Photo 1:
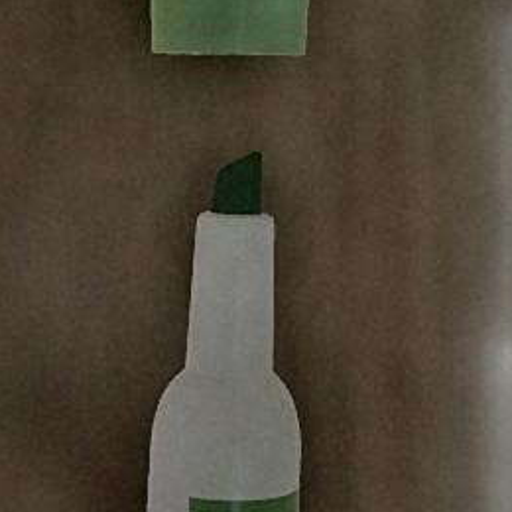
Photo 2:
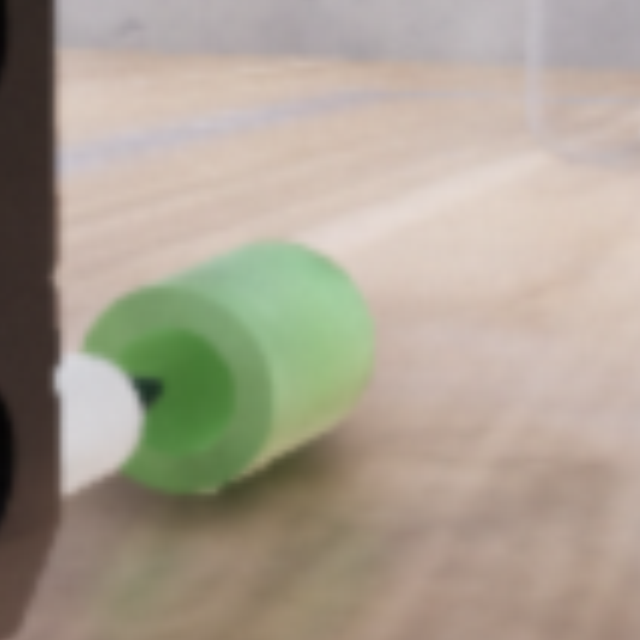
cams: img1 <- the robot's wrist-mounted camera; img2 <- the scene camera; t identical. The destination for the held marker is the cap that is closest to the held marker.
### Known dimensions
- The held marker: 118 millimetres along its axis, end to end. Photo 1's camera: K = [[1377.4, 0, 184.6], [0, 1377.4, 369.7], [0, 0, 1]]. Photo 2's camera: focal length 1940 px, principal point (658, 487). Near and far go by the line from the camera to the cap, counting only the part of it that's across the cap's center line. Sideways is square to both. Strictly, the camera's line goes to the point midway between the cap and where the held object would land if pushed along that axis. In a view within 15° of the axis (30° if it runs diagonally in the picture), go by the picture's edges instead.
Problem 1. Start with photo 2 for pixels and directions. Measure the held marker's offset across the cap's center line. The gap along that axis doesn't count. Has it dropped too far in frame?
No

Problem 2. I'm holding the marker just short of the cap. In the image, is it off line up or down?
up

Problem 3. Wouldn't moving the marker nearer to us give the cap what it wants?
No

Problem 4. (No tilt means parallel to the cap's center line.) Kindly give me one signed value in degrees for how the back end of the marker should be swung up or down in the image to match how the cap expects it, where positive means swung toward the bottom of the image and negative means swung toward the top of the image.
+3°

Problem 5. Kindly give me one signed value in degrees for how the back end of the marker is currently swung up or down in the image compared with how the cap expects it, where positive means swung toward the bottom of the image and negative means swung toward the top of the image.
-3°

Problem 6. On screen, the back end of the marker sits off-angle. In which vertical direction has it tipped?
Up
